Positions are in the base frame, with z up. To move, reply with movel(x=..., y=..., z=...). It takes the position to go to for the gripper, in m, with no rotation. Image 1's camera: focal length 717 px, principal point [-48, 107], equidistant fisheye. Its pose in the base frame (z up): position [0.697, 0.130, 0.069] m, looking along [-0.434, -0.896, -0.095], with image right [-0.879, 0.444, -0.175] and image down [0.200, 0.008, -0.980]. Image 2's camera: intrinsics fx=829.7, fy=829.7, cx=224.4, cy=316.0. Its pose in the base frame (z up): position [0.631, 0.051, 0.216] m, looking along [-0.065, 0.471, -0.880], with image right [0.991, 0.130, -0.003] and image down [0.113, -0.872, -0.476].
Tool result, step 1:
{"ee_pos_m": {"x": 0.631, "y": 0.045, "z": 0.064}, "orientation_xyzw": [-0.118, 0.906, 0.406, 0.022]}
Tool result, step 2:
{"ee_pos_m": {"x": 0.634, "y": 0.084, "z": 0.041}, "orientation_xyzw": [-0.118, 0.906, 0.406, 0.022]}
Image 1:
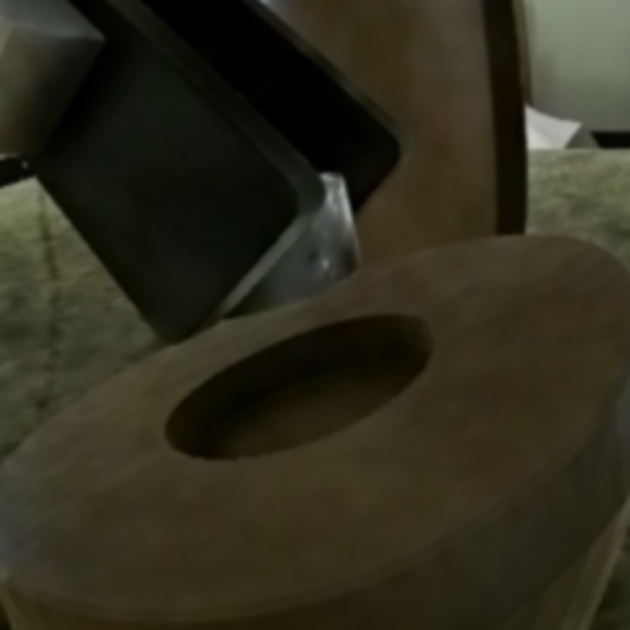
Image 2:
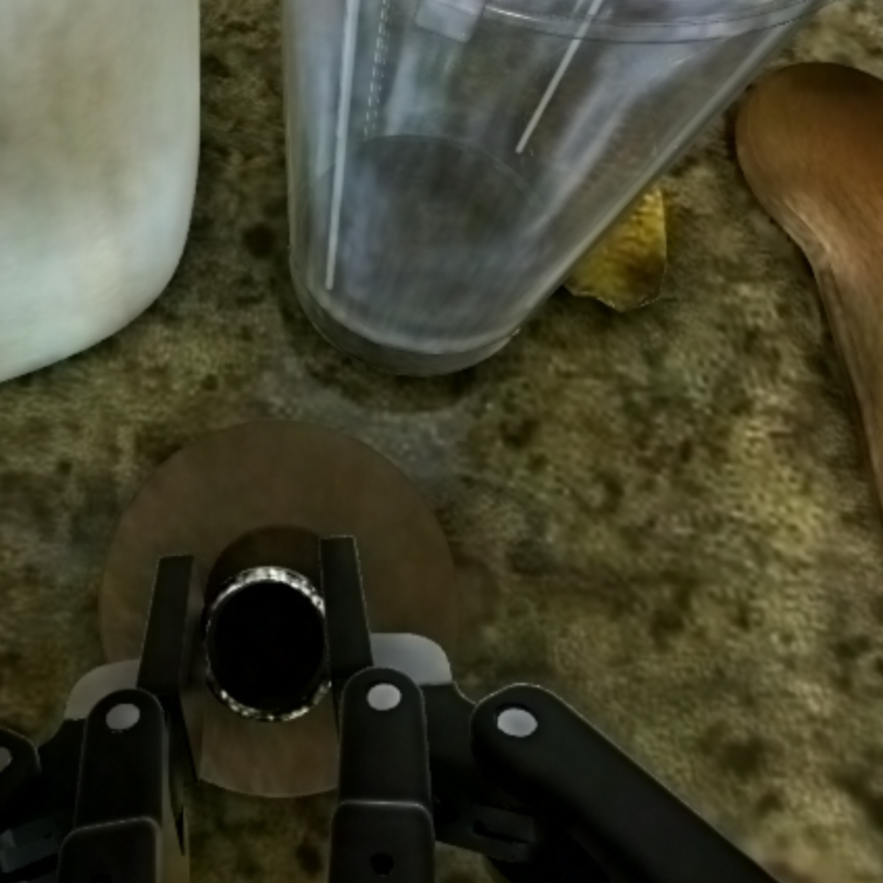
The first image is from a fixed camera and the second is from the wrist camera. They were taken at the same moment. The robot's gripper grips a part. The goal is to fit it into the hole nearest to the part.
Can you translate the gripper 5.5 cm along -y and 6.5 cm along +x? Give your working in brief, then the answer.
Now at {"x": 0.634, "y": 0.084, "z": 0.041}
Move by {"x": 0.065, "y": -0.055, "z": 0.000}
x: 0.634 + 0.065 = 0.699
y: 0.084 - 0.055 = 0.029
z: 0.041 + 0.000 = 0.041
Answer: movel(x=0.699, y=0.029, z=0.041)
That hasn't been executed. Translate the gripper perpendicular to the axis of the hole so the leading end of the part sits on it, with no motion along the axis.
movel(x=0.636, y=0.089, z=0.043)
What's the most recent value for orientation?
[-0.118, 0.906, 0.406, 0.022]
